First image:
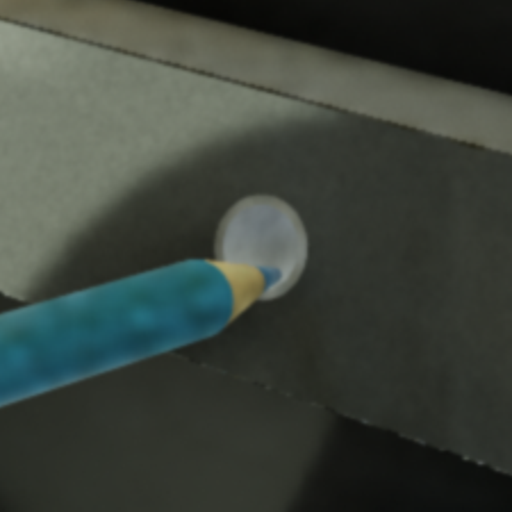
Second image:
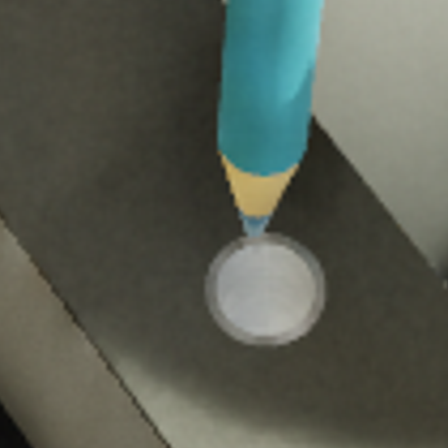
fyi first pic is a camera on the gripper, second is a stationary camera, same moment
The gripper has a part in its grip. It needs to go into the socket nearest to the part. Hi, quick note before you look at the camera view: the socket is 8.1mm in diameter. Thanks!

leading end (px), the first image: (276, 273)
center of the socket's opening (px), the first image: (260, 247)
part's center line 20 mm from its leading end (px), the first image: (166, 308)
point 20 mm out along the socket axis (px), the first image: (140, 249)
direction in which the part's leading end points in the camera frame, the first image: [0.66, -0.18, 0.73]
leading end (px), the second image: (253, 233)
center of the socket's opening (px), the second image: (265, 289)
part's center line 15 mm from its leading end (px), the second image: (262, 135)
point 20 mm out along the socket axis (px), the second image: (266, 190)
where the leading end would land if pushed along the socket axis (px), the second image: (253, 244)
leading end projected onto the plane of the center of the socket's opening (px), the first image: (290, 273)
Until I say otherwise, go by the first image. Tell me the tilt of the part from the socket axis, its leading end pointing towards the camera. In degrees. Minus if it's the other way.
-2.6
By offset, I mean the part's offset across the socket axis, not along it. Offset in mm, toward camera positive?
3.2 mm
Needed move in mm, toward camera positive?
-3.2 mm
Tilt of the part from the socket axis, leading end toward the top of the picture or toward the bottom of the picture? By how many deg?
up, 7.8 degrees
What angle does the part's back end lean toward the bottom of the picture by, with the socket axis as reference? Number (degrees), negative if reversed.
7.8
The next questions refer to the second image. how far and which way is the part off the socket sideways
1.0 mm left
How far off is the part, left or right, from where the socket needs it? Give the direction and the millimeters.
1.0 mm left
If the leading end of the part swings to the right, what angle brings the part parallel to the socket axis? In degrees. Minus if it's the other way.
2.7
